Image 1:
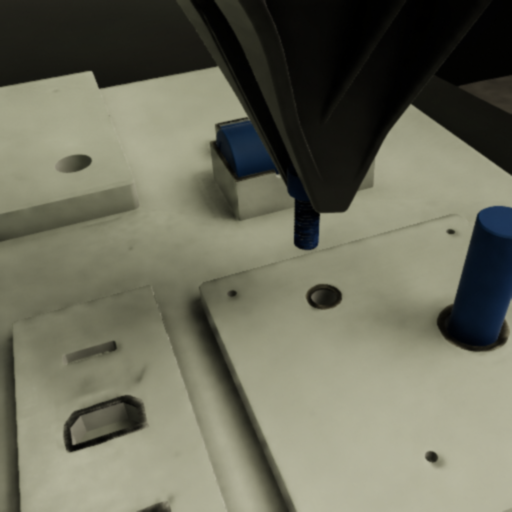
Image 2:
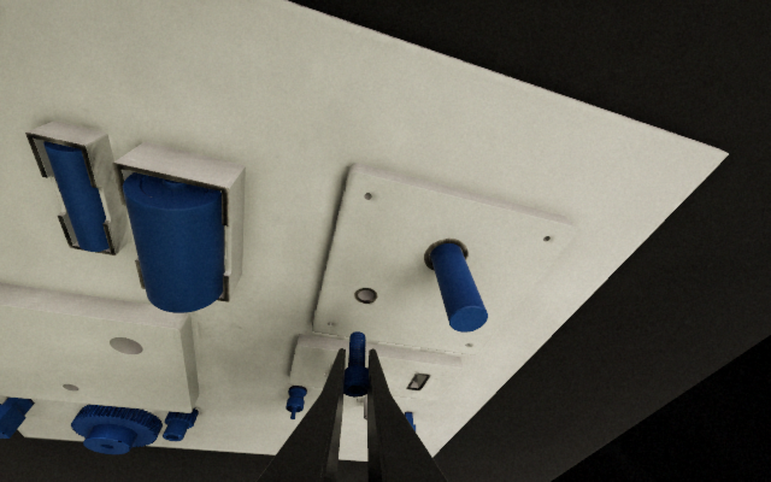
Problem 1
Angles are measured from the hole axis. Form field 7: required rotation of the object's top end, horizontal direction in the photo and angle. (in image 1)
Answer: Left, 2°

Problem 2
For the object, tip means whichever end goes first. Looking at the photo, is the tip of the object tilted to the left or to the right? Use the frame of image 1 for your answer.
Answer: To the left.

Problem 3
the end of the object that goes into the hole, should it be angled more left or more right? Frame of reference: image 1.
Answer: right

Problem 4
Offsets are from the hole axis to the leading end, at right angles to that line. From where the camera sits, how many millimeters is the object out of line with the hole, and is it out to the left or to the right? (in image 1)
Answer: 6 mm, to the left
